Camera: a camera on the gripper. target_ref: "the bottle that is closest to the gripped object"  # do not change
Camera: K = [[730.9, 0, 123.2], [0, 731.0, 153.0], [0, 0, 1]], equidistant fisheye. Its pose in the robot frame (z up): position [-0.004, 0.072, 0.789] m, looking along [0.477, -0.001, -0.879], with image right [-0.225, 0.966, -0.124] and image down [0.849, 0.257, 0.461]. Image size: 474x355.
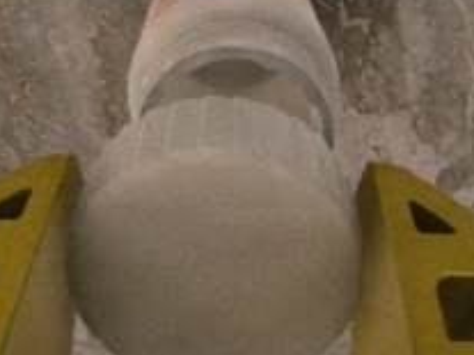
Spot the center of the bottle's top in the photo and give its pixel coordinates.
[235, 141]

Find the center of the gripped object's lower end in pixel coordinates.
[217, 222]

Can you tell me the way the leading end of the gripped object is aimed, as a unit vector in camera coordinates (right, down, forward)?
[0.14, -0.46, 0.88]

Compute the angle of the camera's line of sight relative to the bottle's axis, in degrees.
27°

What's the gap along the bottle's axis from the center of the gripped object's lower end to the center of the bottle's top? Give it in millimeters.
23.3 mm

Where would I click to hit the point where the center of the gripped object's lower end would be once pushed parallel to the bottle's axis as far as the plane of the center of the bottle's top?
[219, 151]

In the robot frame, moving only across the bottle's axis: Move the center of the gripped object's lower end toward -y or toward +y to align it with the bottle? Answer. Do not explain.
+y

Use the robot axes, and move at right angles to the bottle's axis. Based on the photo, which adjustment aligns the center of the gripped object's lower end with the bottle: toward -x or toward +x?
-x

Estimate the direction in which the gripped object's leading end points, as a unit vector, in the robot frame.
[-0.01, 0.01, -1.00]

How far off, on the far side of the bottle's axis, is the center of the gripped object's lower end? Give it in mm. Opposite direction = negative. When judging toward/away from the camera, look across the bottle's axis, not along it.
1.9

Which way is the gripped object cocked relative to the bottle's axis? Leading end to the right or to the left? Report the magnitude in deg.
Right, 1°

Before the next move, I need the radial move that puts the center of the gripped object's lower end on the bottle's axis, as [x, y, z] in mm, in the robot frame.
[-2.7, 2.2, 0.0]

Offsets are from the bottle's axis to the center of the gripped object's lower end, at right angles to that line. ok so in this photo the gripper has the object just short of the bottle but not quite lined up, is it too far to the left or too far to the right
too far to the left

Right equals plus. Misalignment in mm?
-2.9 mm
